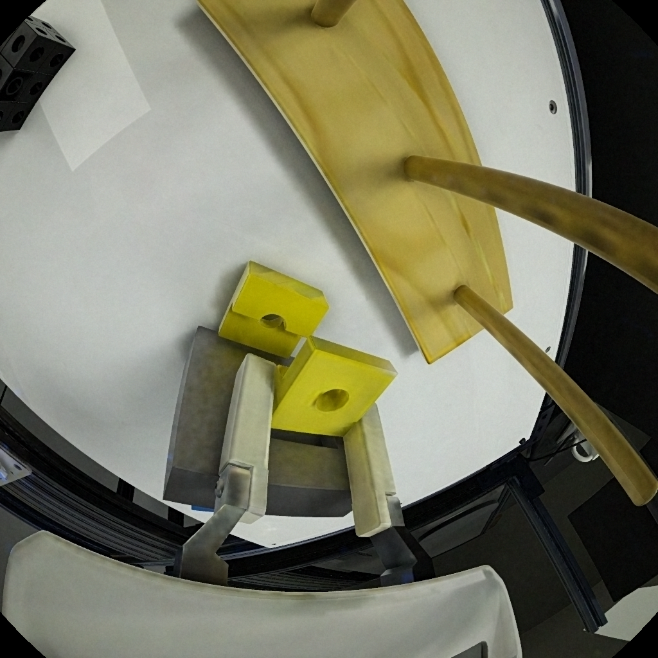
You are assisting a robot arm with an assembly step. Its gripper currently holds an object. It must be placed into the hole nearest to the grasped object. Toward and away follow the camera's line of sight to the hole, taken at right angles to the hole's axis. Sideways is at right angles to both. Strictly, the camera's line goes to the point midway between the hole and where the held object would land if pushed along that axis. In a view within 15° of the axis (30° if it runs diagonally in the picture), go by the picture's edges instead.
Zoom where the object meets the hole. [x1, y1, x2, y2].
[200, 300, 380, 480]
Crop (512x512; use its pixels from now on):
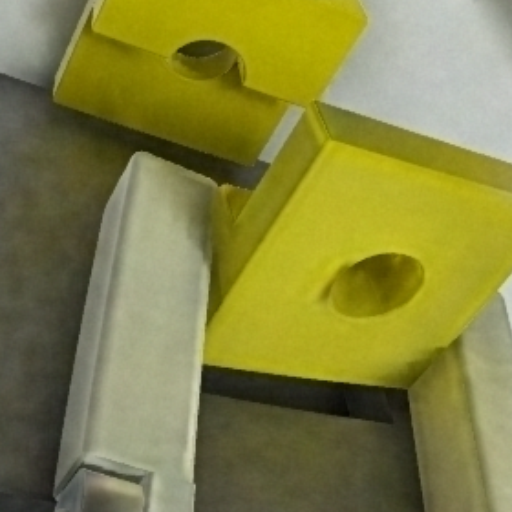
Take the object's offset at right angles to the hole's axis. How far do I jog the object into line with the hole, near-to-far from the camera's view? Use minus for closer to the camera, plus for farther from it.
-4.3 mm
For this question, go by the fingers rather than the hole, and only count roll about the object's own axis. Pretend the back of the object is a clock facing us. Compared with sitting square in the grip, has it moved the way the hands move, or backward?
It has moved backward, 11.1°.
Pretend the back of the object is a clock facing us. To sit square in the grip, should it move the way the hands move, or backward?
It should move the way the hands move, 11.1°.
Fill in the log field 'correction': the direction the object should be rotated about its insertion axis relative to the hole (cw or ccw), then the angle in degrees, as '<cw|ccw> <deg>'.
cw 4.8
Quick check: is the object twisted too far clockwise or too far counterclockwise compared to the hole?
counterclockwise
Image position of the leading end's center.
(292, 337)
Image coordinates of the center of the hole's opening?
(272, 361)
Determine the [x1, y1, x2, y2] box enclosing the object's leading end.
[166, 276, 410, 390]
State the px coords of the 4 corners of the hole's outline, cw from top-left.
(145, 291), (370, 343), (394, 424), (150, 382)
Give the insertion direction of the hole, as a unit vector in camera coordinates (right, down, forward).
[-0.51, 0.77, 0.39]
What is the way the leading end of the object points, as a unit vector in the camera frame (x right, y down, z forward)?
[-0.51, 0.78, 0.37]
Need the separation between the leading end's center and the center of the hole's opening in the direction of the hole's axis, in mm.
4.4 mm
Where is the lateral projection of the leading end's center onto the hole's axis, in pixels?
(282, 348)
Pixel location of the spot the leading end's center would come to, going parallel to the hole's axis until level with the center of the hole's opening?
(282, 351)
